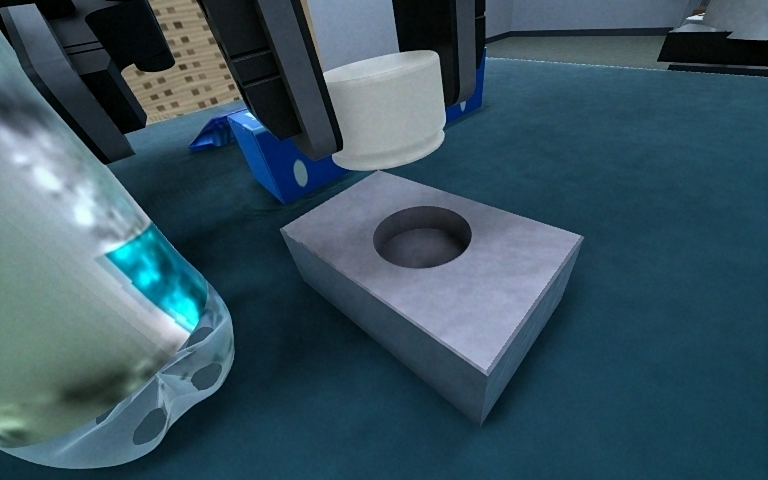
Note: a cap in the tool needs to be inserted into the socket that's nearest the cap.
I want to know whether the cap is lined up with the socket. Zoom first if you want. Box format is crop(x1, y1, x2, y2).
crop(220, 0, 590, 370)
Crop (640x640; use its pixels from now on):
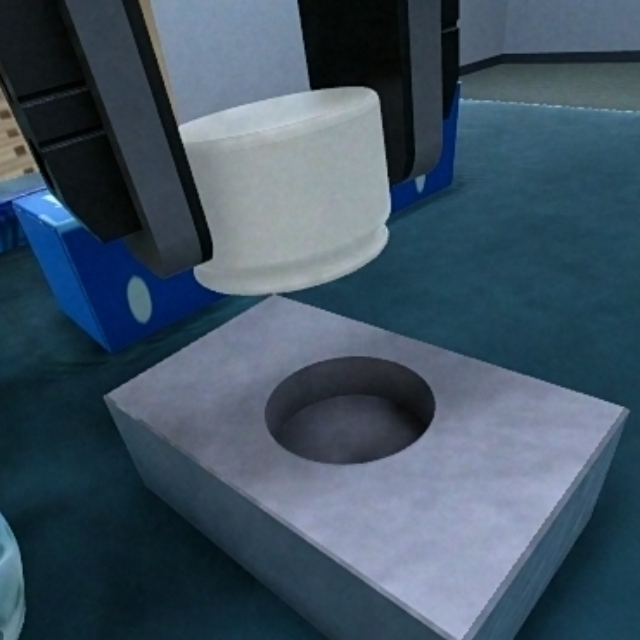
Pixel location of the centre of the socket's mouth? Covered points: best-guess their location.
(347, 403)
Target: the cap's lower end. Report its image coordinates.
(289, 251)
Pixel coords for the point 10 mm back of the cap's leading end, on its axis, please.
(276, 183)
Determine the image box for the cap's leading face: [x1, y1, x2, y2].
[195, 216, 388, 296]
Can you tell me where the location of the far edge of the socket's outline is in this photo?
(340, 357)
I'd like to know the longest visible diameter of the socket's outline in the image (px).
171
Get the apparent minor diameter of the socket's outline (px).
107
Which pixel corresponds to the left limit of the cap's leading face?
(195, 269)
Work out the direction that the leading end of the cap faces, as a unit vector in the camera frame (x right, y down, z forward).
[0.19, 0.77, 0.60]
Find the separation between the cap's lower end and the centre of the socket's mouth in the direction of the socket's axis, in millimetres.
33.1
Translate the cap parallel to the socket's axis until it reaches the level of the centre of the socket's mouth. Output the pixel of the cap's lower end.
(313, 415)
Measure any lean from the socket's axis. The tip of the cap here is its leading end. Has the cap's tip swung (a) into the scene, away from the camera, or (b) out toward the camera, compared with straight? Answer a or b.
b
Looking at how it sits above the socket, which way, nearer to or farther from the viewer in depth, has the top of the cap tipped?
Away from the viewer
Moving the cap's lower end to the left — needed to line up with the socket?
No
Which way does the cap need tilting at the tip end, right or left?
Left
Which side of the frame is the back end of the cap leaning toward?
Left
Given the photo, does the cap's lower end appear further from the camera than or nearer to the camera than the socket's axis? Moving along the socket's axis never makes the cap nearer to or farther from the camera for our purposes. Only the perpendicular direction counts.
Nearer
